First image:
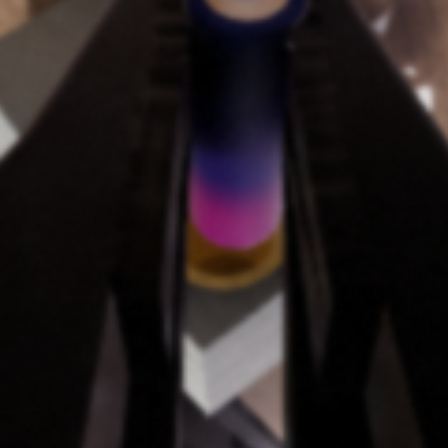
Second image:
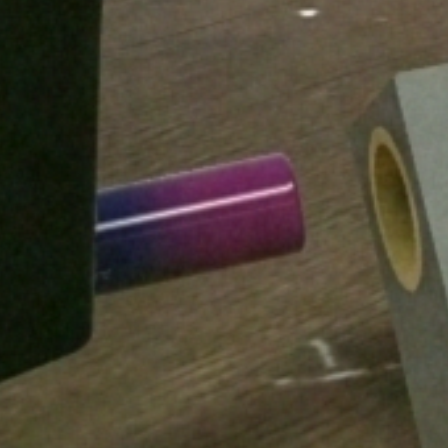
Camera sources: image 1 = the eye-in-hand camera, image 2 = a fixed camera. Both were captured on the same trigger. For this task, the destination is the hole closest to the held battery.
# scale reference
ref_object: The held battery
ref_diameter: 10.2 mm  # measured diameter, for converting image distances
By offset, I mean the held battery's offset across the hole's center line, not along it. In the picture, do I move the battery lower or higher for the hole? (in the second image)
Move it lower in the picture.

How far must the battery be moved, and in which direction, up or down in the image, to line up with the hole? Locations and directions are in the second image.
2.8 mm down

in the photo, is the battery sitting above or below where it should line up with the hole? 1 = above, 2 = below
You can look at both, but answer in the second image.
1
